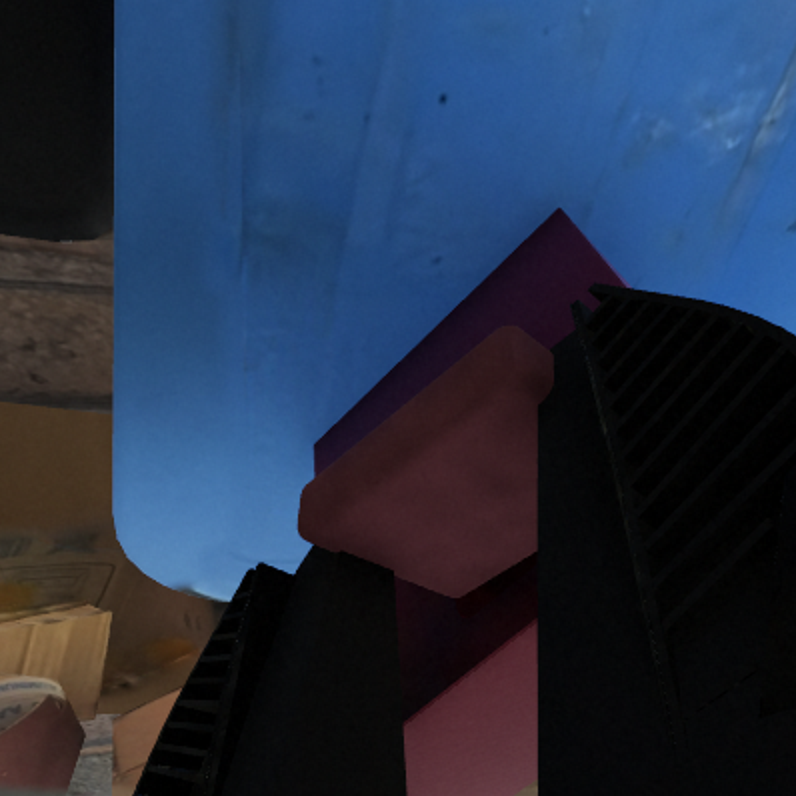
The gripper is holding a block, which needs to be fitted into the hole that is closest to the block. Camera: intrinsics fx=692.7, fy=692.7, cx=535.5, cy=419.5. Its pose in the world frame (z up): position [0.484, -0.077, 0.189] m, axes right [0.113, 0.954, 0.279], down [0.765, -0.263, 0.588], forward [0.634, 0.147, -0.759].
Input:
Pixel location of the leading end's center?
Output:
[550, 520]
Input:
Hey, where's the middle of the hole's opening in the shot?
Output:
[552, 509]
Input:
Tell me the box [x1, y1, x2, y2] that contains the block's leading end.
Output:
[455, 427, 670, 604]
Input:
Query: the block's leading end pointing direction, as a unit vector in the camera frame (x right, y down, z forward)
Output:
[0.66, 0.44, 0.61]
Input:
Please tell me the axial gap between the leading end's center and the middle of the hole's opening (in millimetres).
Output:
6.3 mm
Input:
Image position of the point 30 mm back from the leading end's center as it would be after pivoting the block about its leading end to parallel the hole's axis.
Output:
[436, 446]
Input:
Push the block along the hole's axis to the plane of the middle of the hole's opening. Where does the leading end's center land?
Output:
[570, 533]
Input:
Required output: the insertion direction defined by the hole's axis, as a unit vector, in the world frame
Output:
[0.83, 0.56, 0.00]
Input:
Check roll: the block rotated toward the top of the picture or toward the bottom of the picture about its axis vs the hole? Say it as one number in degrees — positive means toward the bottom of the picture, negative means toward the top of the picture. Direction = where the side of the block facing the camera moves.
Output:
+12.2
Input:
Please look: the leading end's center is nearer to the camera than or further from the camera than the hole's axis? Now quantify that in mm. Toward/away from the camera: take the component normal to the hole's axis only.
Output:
nearer, 7.9 mm
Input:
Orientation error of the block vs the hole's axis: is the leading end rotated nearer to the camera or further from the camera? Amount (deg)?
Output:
nearer, 0.5 degrees
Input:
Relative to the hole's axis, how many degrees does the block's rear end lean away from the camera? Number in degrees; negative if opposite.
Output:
+0.5
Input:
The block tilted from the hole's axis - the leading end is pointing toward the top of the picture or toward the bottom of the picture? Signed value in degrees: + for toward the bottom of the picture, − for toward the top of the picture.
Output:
-3.3
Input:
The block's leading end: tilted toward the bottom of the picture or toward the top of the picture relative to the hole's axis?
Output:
up
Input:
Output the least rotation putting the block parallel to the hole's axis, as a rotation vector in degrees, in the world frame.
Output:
[0, -1, -3]
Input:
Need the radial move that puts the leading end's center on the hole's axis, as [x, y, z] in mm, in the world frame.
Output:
[0.8, -1.2, -8.0]
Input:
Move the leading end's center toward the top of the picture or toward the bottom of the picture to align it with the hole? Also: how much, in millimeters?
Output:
up, 2.0 mm
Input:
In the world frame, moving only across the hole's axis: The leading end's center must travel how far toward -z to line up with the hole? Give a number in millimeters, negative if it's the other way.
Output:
+8.0
